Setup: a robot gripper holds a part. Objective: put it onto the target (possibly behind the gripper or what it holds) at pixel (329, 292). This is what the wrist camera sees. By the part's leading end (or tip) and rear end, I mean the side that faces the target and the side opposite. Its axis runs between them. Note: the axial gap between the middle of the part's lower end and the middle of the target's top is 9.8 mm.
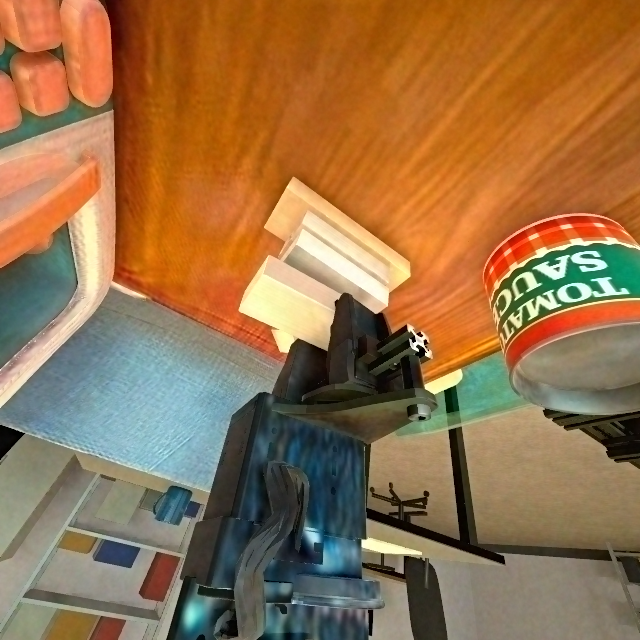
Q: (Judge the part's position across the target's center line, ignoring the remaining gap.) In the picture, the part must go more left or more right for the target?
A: More right
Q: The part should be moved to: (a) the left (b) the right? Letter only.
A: b
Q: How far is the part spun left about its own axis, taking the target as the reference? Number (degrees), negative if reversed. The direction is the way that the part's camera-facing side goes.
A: -0.1
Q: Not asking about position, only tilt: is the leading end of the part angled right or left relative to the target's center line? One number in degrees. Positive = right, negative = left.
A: -6.6
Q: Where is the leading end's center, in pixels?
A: (308, 300)
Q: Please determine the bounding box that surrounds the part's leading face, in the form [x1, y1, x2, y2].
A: [244, 253, 370, 335]
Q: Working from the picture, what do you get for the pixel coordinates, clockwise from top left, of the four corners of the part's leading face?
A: (269, 253), (370, 309), (337, 335), (244, 291)
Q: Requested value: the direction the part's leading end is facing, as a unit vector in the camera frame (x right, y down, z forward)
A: [0.07, -0.75, 0.66]
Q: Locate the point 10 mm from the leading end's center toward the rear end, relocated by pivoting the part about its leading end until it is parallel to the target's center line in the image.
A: (303, 313)
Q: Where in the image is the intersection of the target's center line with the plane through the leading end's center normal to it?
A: (326, 304)
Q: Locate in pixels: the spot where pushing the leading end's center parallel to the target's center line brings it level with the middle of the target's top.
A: (311, 288)
